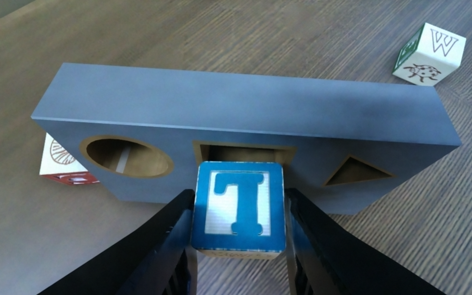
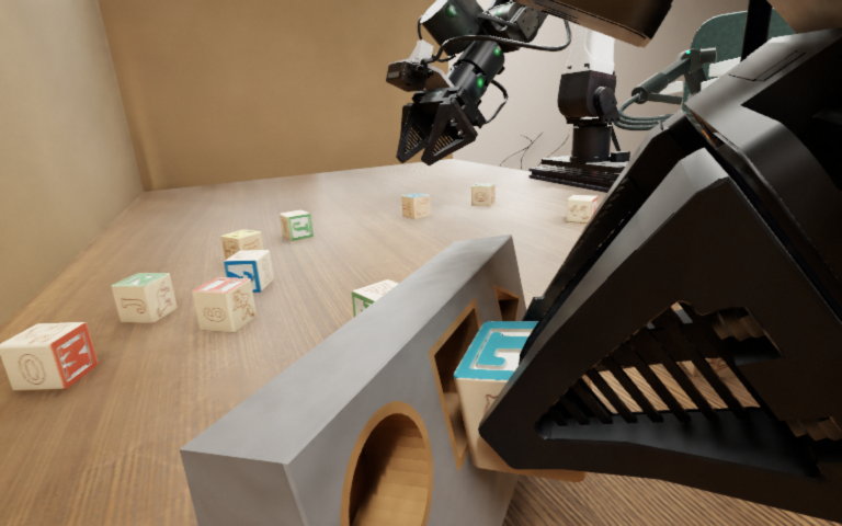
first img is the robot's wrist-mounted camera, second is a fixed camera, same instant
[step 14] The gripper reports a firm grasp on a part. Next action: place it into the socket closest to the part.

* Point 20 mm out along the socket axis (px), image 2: (534, 378)
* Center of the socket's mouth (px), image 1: (242, 167)
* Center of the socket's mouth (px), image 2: (467, 377)
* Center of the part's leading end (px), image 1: (241, 176)
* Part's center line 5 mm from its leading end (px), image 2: (493, 391)

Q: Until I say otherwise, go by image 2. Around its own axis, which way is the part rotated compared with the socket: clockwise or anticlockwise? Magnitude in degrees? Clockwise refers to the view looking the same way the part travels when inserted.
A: Anticlockwise, 5°

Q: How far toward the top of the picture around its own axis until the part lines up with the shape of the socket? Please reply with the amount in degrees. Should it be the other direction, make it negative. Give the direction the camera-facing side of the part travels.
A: 5
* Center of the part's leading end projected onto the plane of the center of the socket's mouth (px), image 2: (470, 389)

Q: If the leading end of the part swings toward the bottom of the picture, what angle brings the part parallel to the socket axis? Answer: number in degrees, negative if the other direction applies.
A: 2
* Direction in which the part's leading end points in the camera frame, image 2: [-0.89, 0.05, 0.44]
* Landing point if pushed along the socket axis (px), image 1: (241, 171)
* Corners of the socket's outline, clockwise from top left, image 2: (474, 307), (493, 394), (459, 458), (433, 355)
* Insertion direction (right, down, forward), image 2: [-0.88, 0.10, 0.47]
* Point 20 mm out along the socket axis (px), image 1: (240, 215)
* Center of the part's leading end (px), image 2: (477, 390)

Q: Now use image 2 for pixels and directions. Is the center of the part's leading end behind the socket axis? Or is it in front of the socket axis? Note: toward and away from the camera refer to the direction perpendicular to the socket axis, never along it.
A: Behind

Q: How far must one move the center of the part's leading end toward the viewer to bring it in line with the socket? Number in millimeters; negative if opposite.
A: 2.2

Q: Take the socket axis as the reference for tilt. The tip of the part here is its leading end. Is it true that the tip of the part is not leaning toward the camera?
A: No
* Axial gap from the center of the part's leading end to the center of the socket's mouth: 2.2 mm

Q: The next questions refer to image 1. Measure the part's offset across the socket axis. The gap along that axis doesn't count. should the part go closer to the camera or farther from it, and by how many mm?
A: closer to the camera, 4.1 mm
